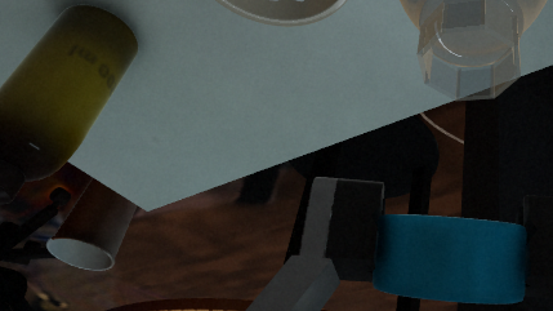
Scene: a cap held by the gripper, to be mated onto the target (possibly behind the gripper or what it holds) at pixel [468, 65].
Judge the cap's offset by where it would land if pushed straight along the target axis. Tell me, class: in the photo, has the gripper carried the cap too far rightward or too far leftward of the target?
It has carried it too far leftward.
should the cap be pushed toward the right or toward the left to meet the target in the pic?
toward the right
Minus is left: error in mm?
-2 mm
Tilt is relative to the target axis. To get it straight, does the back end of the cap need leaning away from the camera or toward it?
Toward the camera
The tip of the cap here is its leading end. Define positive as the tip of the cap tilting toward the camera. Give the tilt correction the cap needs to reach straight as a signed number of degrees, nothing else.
-29
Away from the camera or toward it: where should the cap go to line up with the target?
Toward it
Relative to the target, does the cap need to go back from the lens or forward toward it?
Forward toward the lens, 10 mm.
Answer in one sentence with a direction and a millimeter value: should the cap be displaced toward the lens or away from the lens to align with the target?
It should be displaced 10 mm toward the lens.
